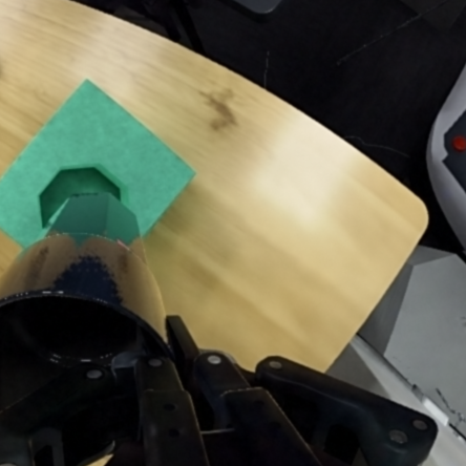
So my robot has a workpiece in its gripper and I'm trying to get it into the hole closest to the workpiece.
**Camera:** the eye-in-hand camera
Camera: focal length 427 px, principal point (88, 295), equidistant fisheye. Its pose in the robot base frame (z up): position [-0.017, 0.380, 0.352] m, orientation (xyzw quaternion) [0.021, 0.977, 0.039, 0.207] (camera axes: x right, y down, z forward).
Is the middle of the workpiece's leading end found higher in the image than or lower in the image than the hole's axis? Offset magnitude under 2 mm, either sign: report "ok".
Lower
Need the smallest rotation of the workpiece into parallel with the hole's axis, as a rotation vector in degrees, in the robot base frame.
[15, -10, 10]
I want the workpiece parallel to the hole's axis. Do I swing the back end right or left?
Right
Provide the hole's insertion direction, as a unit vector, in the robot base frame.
[0.46, -0.17, -0.88]
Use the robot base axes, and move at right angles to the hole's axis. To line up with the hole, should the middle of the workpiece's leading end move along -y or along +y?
-y
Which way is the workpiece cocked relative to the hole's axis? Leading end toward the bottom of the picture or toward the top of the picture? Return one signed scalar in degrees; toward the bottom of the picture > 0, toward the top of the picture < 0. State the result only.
-18
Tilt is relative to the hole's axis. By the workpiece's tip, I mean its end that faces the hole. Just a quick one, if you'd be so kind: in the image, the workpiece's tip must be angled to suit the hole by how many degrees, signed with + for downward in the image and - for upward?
+18°
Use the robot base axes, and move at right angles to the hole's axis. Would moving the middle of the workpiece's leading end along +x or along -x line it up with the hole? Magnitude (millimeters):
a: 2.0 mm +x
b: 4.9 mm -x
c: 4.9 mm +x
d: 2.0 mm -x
a
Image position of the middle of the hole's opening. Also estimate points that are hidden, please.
(84, 209)
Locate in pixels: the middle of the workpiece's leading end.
(94, 233)
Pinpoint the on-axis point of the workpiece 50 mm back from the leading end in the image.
(86, 274)
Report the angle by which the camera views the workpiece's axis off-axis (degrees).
24°
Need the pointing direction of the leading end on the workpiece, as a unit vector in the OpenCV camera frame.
[0.09, -0.52, 0.85]
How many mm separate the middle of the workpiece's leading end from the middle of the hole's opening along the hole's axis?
Can't tell exactly when looking along the axis: roughly 12 to 41 mm. A look from the side would help.
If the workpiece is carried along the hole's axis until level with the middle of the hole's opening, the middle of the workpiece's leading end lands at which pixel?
(90, 229)
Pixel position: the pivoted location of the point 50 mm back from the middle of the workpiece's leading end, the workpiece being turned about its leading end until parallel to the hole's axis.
(103, 242)
